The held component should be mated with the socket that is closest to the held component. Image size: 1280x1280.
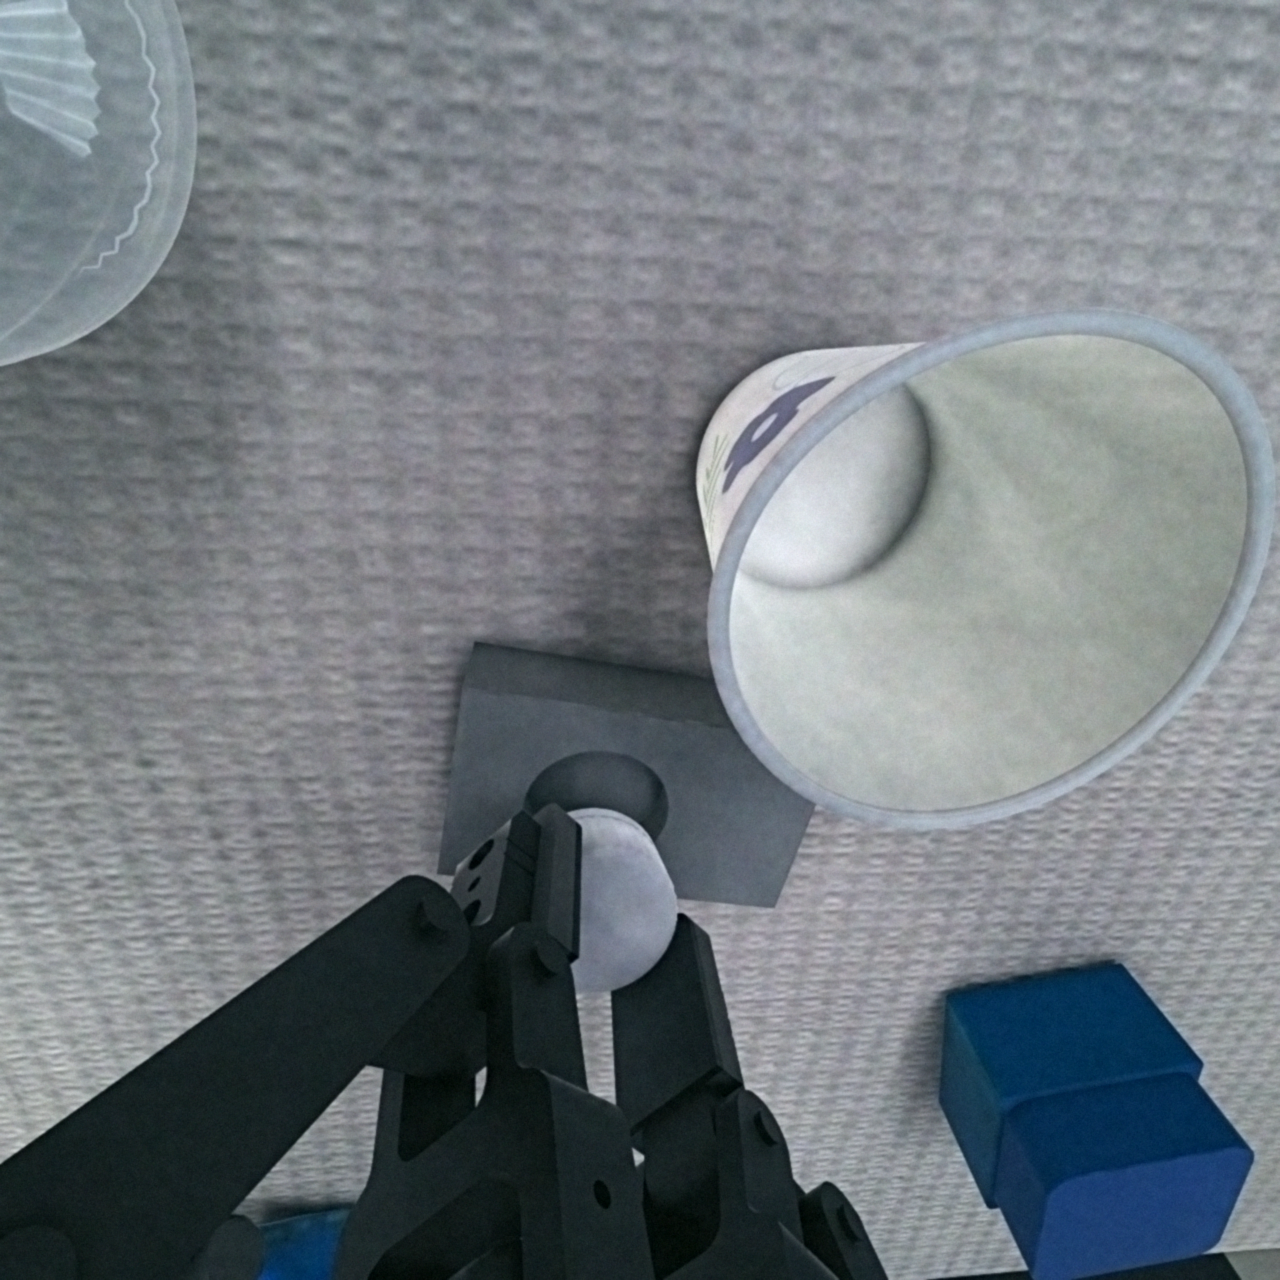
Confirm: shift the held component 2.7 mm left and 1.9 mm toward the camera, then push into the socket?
Not yet. That move goes the wrong way. Swing the held component's back end 8 degrees left and 15 degrees away from the camera, pivoting on its leading end. Move the held component 2.7 mm right and 1.9 mm toward the camera. Then slide it straight in.
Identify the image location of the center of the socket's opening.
(596, 811)
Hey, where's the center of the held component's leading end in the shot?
(587, 877)
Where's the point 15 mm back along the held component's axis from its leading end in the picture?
(598, 915)
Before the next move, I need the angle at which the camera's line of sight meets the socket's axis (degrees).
39 degrees
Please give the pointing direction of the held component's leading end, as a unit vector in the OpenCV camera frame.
[-0.22, -0.18, 0.96]
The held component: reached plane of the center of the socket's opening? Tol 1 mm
No
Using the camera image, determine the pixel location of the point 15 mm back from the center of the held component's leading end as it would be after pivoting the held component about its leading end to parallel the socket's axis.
(588, 933)
